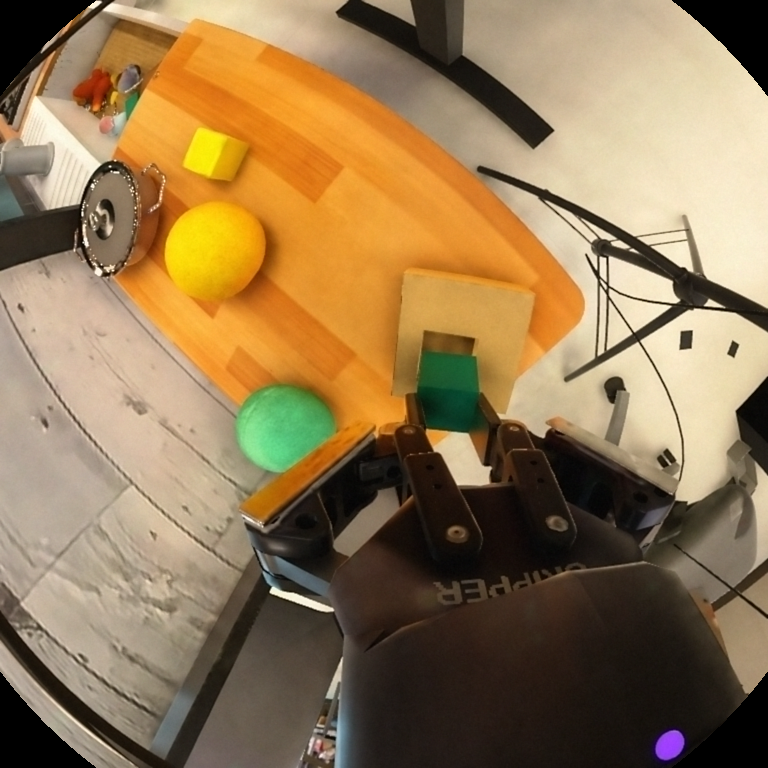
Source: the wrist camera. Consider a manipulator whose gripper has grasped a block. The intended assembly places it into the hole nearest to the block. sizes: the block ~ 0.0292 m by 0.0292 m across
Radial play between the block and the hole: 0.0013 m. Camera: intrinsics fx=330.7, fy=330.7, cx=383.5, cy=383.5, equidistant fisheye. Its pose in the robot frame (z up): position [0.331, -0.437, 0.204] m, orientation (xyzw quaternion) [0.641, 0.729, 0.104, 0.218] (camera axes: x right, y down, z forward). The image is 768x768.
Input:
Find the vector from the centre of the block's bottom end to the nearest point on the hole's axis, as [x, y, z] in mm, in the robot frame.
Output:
[-5.3, -0.8, 0.0]

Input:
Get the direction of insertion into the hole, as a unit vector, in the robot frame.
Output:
[0.00, 0.00, -1.00]

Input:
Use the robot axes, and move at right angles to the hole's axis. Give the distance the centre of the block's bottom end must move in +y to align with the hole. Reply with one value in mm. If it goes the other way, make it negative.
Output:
-0.8

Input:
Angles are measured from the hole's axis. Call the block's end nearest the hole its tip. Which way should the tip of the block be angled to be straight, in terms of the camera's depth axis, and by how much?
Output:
Away from the camera, 14°

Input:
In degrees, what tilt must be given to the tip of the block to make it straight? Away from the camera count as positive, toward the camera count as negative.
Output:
+14°

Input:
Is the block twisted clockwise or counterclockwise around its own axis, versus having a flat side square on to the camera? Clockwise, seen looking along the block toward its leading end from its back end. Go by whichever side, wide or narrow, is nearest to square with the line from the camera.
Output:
Clockwise

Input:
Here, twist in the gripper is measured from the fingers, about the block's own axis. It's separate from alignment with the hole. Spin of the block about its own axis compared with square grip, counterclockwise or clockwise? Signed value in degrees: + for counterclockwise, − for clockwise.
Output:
0

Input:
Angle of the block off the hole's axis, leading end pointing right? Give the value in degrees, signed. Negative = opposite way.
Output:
0

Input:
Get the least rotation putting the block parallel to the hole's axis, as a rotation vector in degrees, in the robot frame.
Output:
[2, -14, 0]

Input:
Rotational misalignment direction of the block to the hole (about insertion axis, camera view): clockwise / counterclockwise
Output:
counterclockwise

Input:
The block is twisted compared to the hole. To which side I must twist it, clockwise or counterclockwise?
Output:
Clockwise

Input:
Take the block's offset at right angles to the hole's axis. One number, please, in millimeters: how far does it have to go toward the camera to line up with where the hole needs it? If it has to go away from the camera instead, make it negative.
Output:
+5.4 mm
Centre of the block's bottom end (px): (446, 374)
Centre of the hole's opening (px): (446, 360)
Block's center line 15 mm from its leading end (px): (445, 392)
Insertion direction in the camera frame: [0.18, -0.43, 0.88]
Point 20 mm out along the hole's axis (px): (446, 374)
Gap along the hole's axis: 7.2 mm
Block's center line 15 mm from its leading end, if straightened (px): (446, 386)
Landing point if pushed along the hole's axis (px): (446, 369)
